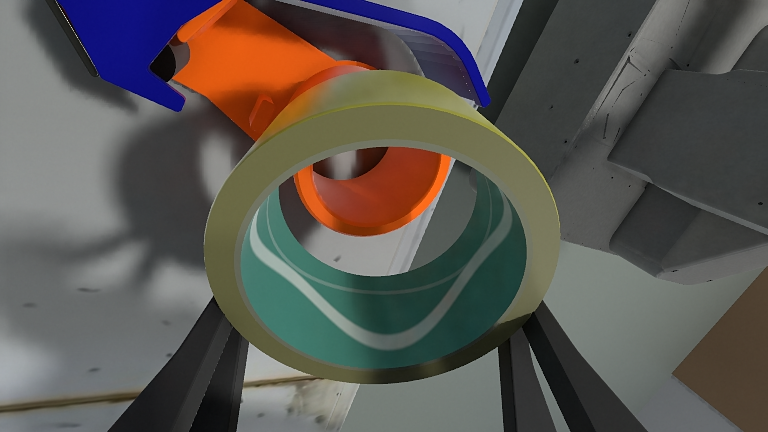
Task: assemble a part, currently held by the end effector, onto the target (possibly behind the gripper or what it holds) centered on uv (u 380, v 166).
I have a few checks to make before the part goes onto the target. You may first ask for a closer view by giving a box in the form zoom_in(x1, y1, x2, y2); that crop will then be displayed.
zoom_in(90, 0, 510, 420)
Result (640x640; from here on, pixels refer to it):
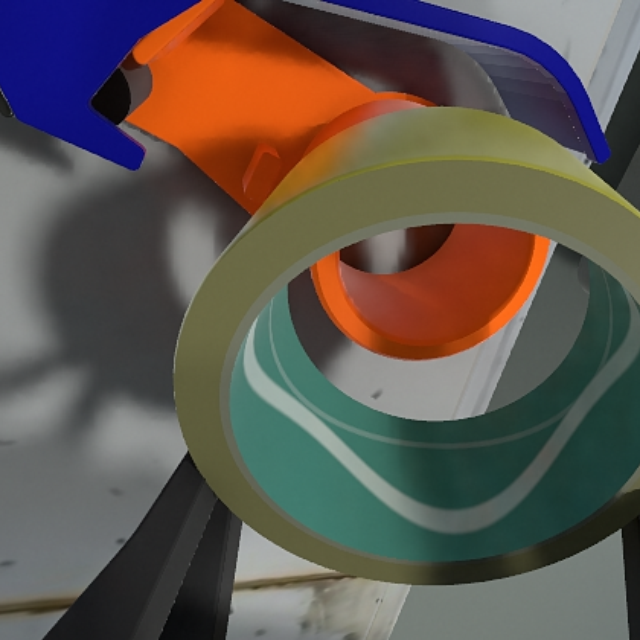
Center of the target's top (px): x=442, y=253
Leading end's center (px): x=440, y=306
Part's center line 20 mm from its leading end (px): x=444, y=350
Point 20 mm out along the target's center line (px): x=469, y=280
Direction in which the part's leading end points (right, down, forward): [-0.05, -0.52, 0.85]
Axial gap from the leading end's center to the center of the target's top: 23 mm
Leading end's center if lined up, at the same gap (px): x=474, y=284
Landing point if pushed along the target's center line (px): x=413, y=272
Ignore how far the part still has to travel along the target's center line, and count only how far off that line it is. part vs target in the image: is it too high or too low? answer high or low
low
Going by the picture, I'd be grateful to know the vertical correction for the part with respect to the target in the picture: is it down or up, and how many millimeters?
Up, 5 mm
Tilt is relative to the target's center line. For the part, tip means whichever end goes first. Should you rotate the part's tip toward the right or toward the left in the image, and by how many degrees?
Toward the left, 18.1°
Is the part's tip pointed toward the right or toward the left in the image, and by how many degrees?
Toward the right, 18.1°
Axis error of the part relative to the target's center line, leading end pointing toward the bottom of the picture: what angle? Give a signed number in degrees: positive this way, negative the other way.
-1.3
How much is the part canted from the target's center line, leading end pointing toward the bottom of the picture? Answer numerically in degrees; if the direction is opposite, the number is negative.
-1.3
